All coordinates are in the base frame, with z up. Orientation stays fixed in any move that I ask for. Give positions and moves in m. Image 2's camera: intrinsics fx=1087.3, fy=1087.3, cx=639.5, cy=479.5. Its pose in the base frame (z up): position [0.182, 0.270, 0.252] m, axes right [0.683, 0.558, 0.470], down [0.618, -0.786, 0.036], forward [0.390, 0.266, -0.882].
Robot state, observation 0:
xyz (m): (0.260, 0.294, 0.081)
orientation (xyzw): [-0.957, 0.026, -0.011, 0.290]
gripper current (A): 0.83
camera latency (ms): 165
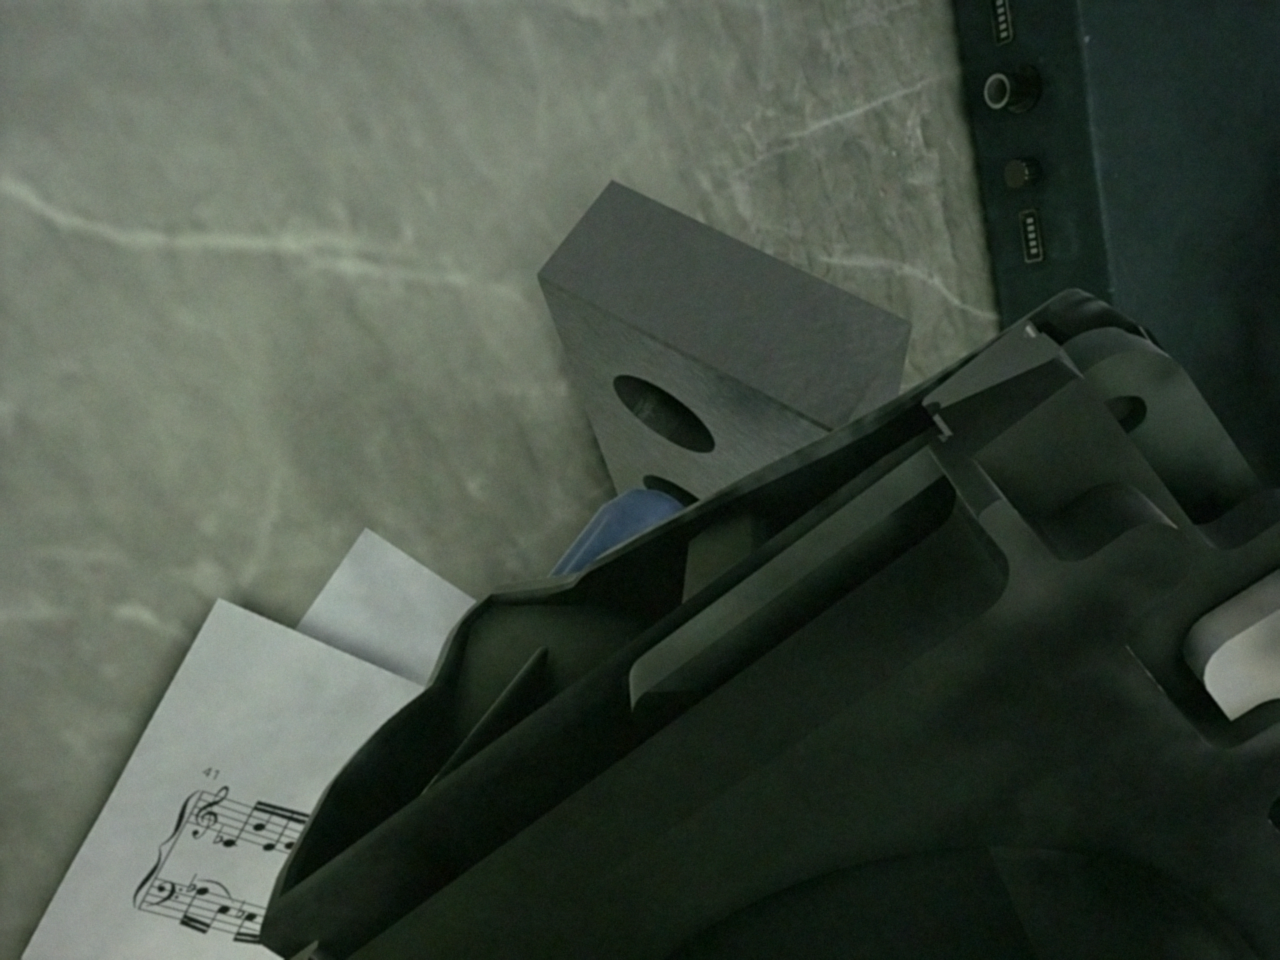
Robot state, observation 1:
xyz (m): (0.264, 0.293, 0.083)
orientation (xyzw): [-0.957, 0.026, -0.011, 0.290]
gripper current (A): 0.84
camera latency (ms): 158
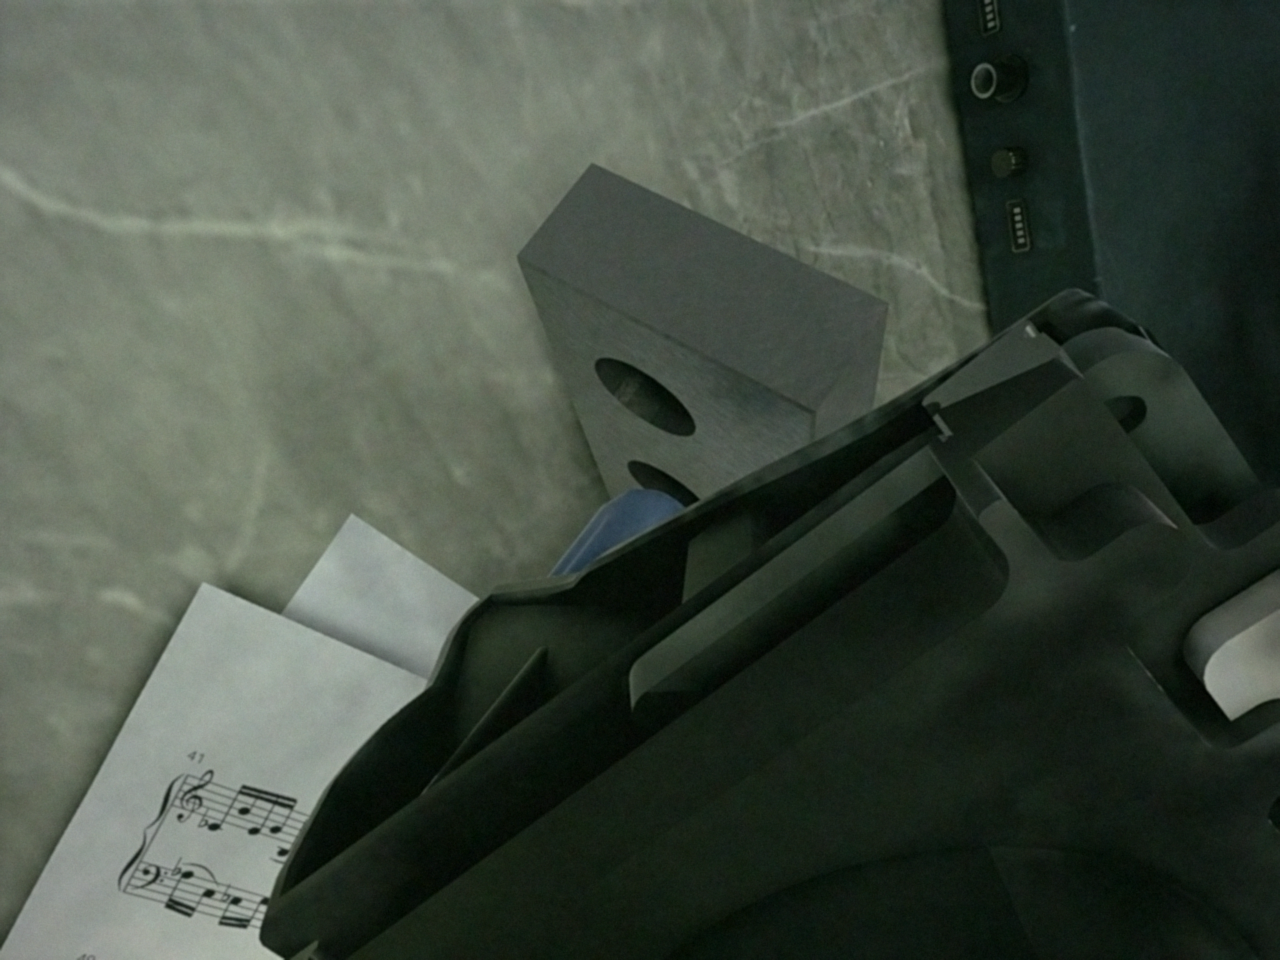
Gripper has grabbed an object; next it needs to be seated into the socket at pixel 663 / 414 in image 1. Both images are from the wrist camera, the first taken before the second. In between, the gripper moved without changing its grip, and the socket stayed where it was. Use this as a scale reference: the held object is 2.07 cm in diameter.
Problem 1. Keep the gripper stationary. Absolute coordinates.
(0.264, 0.293, 0.083)
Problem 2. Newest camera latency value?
158 ms
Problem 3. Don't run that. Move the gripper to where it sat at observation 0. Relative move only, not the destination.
(-0.004, 0.001, -0.002)
